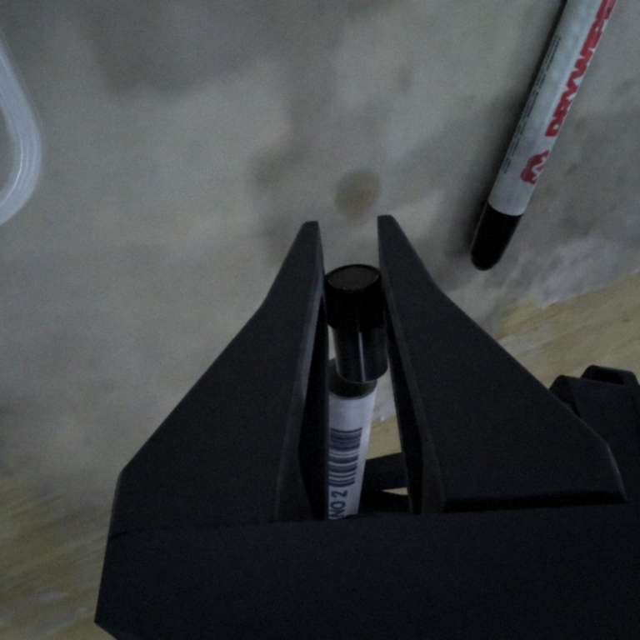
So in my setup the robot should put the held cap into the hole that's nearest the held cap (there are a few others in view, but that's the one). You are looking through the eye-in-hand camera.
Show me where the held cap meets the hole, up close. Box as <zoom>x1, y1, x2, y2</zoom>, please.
<zoom>280, 240, 470, 430</zoom>
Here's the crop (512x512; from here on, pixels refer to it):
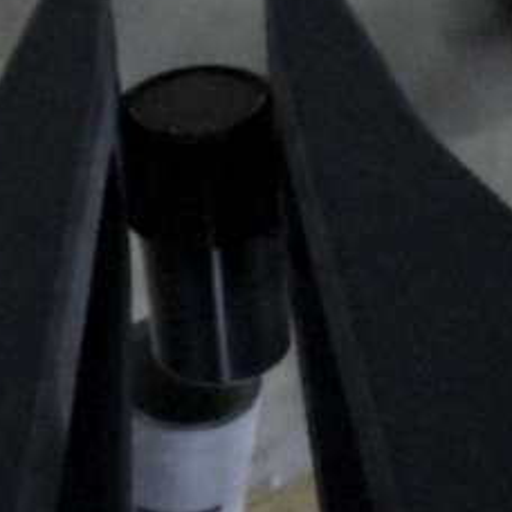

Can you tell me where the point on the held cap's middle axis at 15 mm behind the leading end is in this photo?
(207, 195)

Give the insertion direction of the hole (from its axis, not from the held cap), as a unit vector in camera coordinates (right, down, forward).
[-0.04, 0.73, 0.68]

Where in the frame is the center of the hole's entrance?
(182, 370)

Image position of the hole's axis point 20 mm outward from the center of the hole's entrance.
(200, 201)

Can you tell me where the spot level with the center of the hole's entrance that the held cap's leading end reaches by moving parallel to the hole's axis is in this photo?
(218, 386)

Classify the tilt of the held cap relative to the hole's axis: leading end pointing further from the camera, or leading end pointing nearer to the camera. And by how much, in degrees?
Nearer, 11°

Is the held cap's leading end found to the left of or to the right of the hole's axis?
Right

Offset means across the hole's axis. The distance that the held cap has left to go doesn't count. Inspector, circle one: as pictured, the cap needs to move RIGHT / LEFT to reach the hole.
Left

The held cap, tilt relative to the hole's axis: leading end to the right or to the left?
Right

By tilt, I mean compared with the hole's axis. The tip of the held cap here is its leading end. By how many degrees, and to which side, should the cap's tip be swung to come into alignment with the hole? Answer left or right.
11 degrees, left

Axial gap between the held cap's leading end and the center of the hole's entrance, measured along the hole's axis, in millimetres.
5.0 mm

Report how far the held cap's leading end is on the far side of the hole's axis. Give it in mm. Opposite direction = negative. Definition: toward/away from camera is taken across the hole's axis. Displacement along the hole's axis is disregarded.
-1.4

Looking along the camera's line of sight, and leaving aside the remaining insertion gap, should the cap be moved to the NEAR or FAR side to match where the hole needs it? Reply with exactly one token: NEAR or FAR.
FAR

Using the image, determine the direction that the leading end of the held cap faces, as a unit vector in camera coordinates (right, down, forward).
[0.12, 0.85, 0.52]

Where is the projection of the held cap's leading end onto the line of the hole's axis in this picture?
(186, 330)

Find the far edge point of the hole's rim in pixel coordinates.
(188, 320)

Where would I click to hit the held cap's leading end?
(223, 346)

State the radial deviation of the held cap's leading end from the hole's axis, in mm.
3.5 mm
